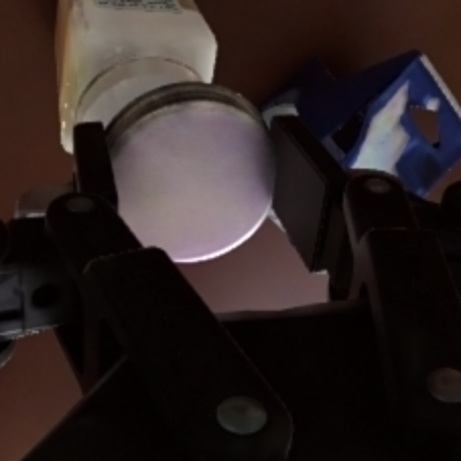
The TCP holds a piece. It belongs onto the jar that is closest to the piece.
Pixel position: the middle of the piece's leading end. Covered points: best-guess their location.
[184, 166]

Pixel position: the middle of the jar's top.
[150, 140]

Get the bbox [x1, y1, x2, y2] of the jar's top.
[77, 73, 223, 199]

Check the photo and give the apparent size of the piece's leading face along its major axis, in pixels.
184 px

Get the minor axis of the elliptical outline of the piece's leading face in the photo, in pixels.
157 px

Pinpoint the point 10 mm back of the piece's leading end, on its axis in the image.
[191, 186]

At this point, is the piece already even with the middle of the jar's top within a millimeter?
No

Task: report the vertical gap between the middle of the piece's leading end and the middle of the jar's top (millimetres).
17 mm

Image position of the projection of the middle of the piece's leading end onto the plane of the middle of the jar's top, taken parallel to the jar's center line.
[172, 131]

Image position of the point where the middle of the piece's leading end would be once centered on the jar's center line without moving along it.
[160, 175]

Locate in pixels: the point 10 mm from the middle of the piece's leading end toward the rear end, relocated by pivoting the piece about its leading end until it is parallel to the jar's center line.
[192, 190]

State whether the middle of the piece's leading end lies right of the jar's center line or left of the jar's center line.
Right

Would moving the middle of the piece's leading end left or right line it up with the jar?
Left

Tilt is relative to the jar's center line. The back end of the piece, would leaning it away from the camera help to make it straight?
Yes

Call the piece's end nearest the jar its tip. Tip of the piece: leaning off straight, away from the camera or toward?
Away
